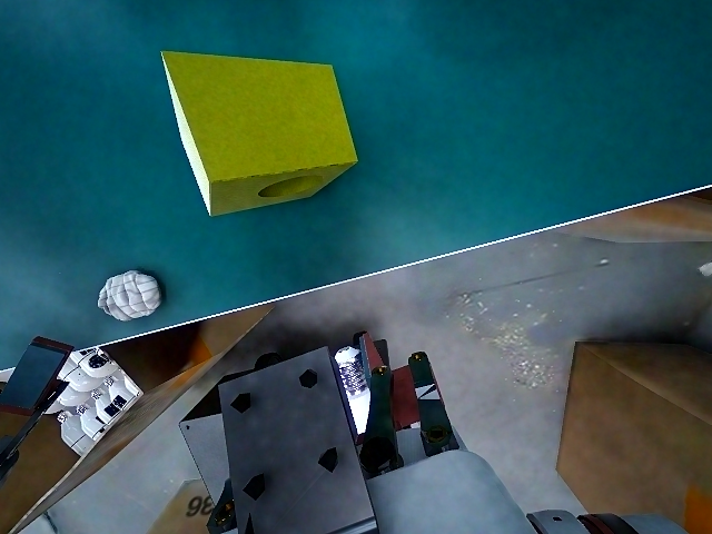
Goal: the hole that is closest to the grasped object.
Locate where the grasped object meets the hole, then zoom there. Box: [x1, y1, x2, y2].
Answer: [110, 80, 490, 460]
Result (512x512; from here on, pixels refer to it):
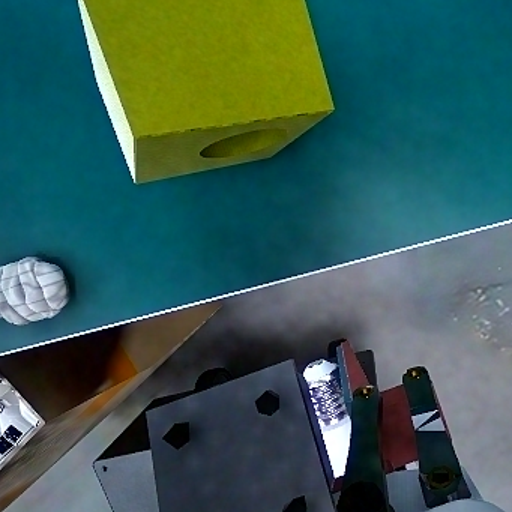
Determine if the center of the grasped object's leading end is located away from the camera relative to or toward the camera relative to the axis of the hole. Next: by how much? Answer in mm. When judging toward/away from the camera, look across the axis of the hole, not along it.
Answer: Unclear from this view: somewhere between 11.0 mm toward and 3.0 mm away. I'd look again from closer, or from another side.
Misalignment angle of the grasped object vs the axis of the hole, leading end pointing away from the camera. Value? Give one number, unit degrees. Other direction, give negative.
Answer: 9.7
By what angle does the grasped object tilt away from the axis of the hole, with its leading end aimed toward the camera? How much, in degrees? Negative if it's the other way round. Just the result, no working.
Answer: -9.7
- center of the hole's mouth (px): [245, 144]
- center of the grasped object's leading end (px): [315, 363]
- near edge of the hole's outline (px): [242, 133]
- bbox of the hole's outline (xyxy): [200, 128, 288, 158]
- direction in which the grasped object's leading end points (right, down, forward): [-0.33, -0.94, 0.01]
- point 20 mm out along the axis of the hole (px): [258, 185]
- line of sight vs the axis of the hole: 78.0°
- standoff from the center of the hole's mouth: 115.9 mm
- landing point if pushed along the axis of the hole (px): [245, 143]
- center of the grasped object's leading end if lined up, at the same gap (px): [314, 361]
